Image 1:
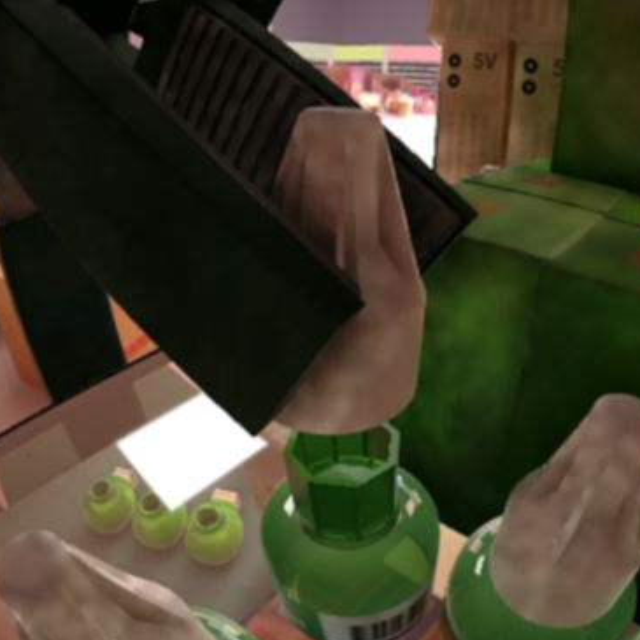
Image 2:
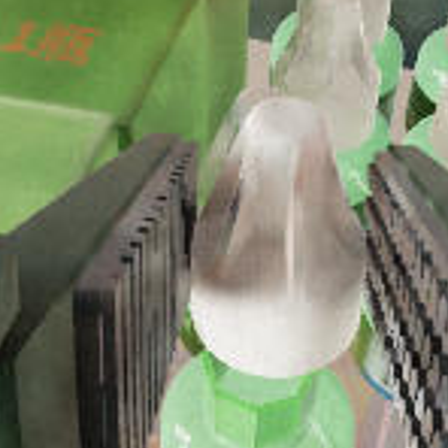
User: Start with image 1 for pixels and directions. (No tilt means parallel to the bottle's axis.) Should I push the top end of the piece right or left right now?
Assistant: Left
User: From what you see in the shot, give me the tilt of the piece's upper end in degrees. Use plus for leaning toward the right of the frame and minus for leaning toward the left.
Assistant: 3°
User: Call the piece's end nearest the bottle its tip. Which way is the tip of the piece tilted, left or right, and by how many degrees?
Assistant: Left, 3 degrees
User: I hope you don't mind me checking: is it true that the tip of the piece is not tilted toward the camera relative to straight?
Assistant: Yes
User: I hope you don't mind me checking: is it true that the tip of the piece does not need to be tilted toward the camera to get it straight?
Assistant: No
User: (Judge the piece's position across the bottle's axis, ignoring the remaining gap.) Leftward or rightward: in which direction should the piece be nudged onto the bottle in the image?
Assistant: Rightward
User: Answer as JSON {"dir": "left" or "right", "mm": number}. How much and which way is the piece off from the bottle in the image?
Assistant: {"dir": "left", "mm": 1.1}
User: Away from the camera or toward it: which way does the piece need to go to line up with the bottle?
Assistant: away
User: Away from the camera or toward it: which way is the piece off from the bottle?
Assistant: toward
